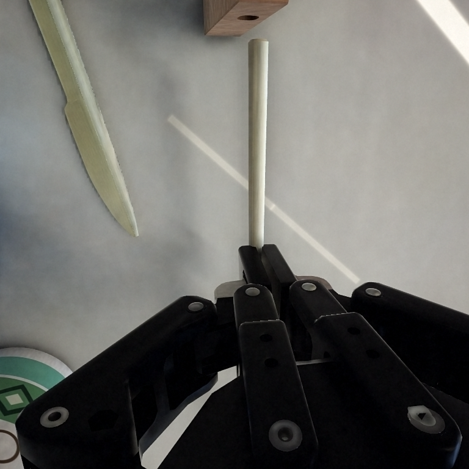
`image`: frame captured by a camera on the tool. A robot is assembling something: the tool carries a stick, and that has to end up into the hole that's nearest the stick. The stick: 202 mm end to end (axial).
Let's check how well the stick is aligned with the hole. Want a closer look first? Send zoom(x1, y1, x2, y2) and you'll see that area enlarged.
zoom(200, 0, 340, 140)
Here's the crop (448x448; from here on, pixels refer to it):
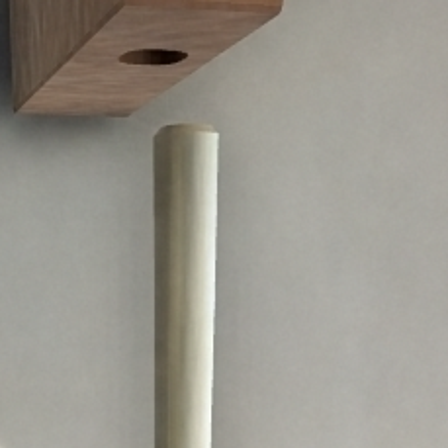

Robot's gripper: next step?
Tilt the stick's tail end 3.7° toward the camera, pivoting on its leading end. Move the stick 3.5 mm left and 3.8 mm away from the camera. Then guide it straight in.

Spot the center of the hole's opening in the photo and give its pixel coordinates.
(152, 57)

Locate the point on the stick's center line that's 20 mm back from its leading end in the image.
(185, 322)

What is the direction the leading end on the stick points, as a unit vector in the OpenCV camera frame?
[-0.02, -0.94, -0.35]

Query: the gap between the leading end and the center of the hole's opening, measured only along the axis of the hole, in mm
7.5

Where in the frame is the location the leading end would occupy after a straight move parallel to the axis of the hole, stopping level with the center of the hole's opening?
(185, 48)
